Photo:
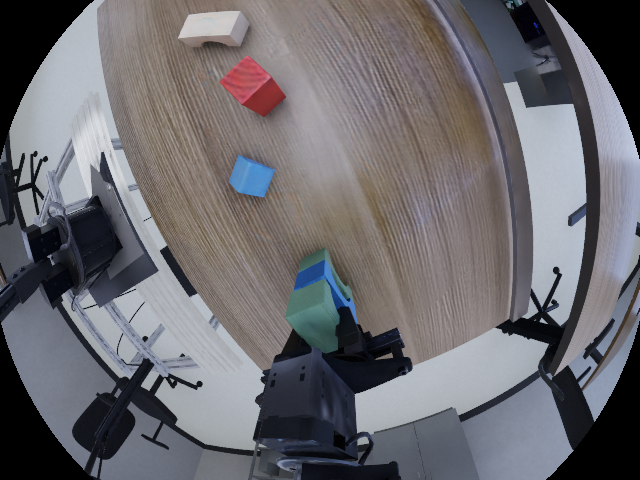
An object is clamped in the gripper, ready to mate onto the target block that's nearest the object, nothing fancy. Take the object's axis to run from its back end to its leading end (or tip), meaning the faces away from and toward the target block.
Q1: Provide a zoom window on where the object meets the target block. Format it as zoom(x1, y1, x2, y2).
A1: zoom(280, 230, 410, 360)
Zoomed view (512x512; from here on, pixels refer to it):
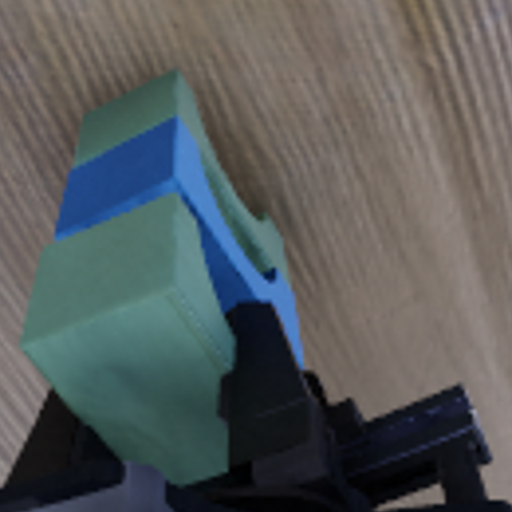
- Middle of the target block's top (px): (184, 309)
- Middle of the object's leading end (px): (181, 327)
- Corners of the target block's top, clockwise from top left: (49, 237), (176, 175), (307, 371), (191, 418)
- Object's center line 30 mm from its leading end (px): (179, 432)
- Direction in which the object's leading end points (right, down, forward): [0.04, -0.37, 0.93]
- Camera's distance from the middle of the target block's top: 19.4 cm
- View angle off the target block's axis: 38°
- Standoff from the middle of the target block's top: 9 mm
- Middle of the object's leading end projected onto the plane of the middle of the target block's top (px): (182, 302)
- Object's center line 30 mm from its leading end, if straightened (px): (179, 430)
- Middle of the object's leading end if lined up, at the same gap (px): (184, 334)

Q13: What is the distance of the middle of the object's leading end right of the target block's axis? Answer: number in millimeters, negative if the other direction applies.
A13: -1
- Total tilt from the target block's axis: 1°
